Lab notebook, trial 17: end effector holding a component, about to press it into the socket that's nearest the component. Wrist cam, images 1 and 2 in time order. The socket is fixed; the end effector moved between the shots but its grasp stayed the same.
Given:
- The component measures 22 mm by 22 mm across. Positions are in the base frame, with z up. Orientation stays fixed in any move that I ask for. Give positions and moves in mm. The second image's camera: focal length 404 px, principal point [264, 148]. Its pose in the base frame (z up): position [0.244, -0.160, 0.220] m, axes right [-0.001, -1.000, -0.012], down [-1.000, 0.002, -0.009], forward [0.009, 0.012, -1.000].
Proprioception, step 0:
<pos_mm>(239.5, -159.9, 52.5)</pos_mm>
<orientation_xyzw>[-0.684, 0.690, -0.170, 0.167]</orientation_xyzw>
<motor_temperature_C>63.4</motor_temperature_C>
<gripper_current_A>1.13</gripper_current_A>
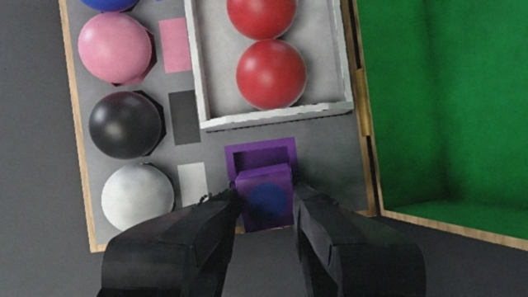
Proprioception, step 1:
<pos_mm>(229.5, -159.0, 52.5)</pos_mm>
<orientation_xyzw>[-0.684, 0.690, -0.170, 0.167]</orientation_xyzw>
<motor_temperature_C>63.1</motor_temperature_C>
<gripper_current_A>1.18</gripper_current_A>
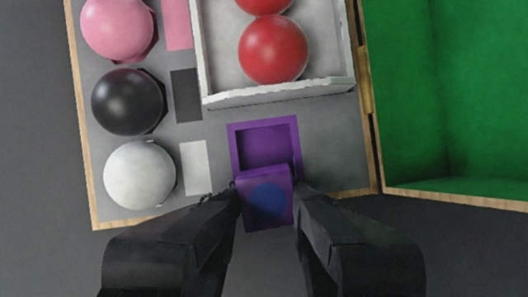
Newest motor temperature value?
63.1 C

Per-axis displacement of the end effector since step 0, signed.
(-10.0, 0.9, 0.0)

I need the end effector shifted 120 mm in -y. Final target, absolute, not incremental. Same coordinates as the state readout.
(229.5, -279.0, 52.5)
